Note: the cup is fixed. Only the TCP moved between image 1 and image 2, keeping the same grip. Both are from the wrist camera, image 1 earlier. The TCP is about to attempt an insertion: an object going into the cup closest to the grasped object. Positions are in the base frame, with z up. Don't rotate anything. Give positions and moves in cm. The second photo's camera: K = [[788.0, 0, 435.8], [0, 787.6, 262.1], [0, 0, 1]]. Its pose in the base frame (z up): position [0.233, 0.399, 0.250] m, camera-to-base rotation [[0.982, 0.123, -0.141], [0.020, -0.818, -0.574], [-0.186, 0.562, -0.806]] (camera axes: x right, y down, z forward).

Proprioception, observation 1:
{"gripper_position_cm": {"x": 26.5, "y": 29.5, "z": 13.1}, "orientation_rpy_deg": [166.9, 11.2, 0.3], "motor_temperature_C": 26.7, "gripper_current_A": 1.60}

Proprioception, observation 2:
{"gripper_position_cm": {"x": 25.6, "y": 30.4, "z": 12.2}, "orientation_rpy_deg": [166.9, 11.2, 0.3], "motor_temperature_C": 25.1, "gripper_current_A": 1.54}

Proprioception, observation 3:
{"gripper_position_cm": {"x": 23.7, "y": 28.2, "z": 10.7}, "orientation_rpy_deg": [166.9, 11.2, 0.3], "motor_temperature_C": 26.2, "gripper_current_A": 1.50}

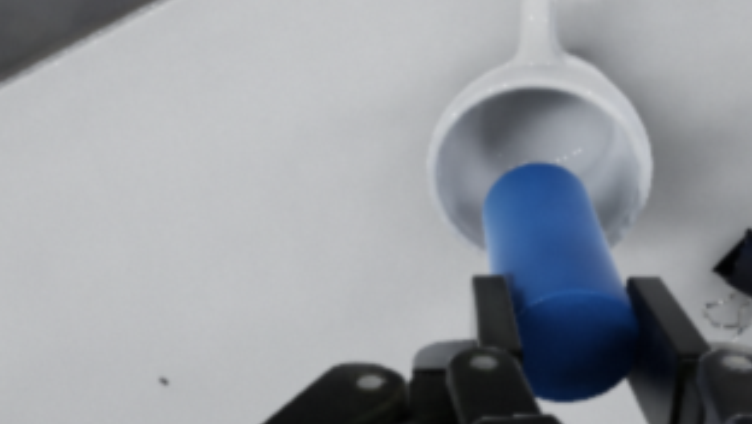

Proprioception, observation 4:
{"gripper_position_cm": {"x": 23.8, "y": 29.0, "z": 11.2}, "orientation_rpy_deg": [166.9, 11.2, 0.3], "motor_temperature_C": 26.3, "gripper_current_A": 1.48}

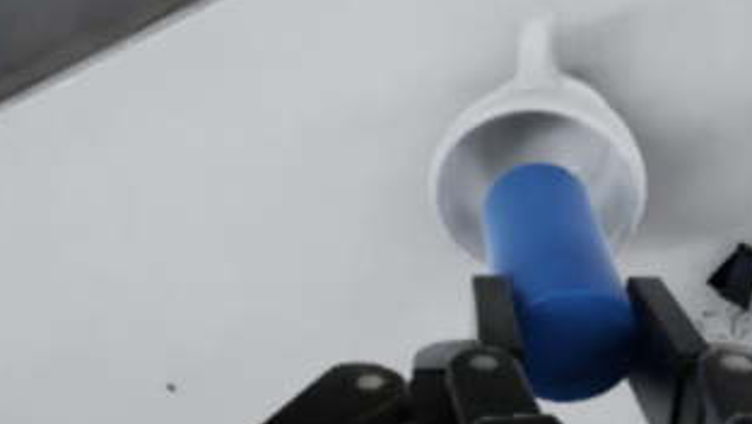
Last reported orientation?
[166.9, 11.2, 0.3]

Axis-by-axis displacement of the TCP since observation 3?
{"x": 0.1, "y": 0.8, "z": 0.5}

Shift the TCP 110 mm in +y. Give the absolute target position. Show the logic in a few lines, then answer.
Now at {"x": 23.8, "y": 29.0, "z": 11.2}
Move by {"x": 0.0, "y": 11.0, "z": 0.0}
x: 23.8 + 0.0 = 23.8
y: 29.0 + 11.0 = 40.0
z: 11.2 + 0.0 = 11.2
Answer: {"x": 23.8, "y": 40.0, "z": 11.2}
